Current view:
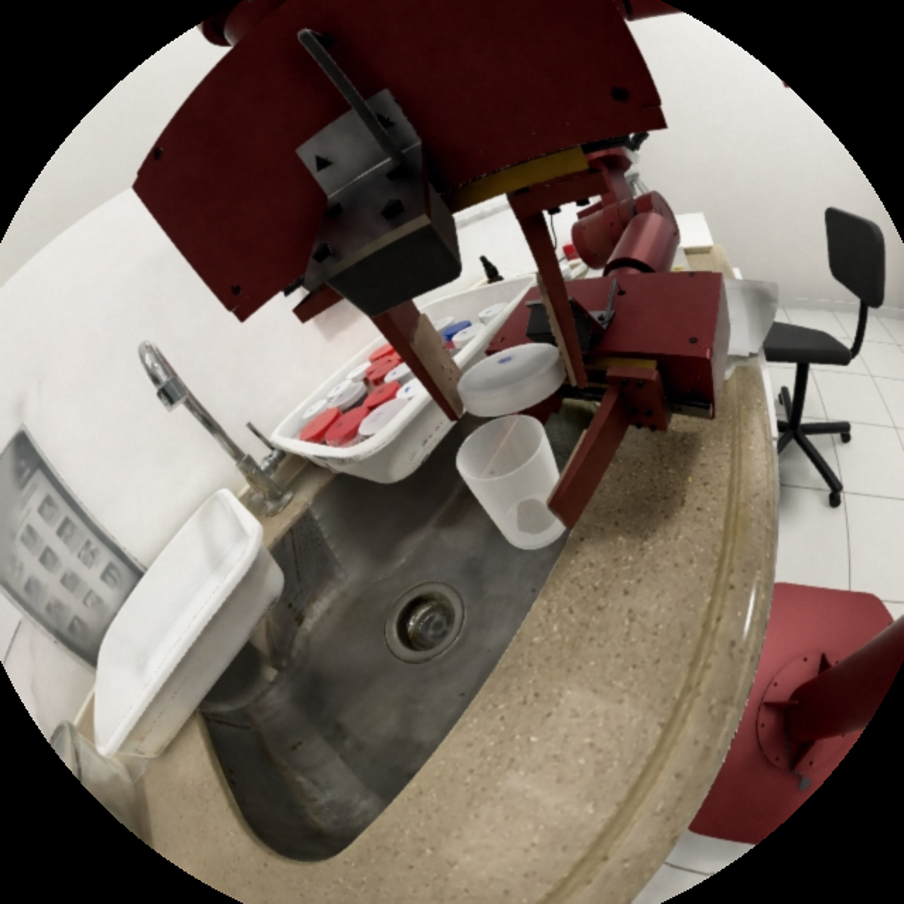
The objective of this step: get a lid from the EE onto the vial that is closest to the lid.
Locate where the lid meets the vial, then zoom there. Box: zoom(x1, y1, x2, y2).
zoom(410, 280, 670, 540)
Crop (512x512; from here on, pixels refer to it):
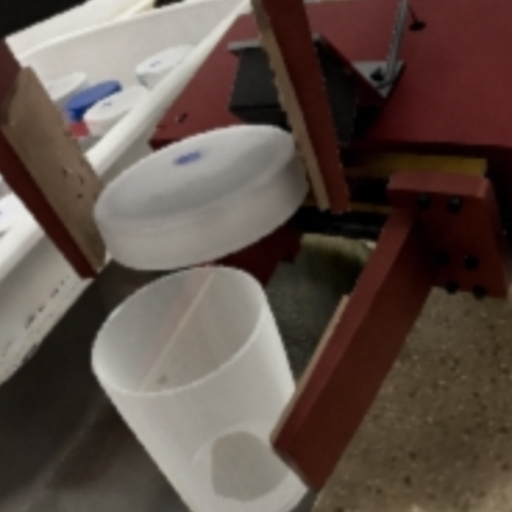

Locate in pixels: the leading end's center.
(206, 209)

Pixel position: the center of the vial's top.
(175, 324)

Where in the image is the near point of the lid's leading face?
(233, 253)

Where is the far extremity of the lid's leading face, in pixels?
(185, 177)

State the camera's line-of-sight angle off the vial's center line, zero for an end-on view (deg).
55 deg

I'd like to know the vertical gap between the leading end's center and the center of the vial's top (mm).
18.2 mm

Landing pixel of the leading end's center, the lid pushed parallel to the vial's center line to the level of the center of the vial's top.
(235, 278)

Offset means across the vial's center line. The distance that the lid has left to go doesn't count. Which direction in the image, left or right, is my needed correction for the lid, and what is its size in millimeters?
Left, 15.8 mm

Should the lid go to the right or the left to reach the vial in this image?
The left

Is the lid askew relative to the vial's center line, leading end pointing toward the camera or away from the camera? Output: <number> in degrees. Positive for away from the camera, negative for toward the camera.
-4

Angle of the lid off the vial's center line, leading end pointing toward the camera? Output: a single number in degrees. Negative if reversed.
4

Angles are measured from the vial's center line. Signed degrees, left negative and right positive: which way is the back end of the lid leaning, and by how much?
+2°

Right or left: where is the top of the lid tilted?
right

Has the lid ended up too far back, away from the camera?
Yes

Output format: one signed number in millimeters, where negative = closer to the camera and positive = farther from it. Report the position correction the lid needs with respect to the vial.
-6.7
